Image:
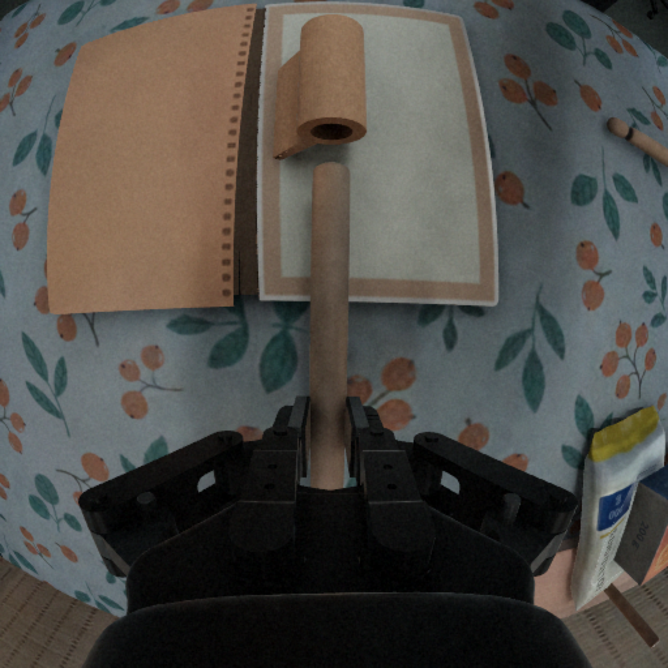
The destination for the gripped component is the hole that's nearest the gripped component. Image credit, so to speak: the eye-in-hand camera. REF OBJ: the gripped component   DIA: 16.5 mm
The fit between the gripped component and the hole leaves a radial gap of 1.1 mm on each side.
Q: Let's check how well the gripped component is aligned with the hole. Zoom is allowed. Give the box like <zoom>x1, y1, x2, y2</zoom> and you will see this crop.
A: <zoom>230, 40, 480, 290</zoom>
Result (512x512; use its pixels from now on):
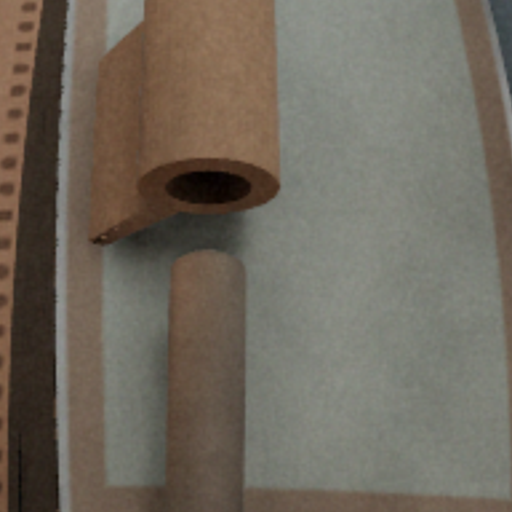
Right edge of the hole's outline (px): [251, 189]
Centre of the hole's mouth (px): [208, 188]
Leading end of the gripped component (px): [208, 254]
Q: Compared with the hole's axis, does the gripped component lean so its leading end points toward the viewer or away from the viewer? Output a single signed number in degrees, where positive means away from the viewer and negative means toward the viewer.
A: +1.6
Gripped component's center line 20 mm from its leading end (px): [207, 341]
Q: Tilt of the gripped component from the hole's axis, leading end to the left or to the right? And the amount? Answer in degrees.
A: 0.8° right
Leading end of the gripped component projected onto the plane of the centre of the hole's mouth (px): [209, 192]
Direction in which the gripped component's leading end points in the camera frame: [0.02, -0.99, -0.14]
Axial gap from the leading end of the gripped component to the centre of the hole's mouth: 15.4 mm
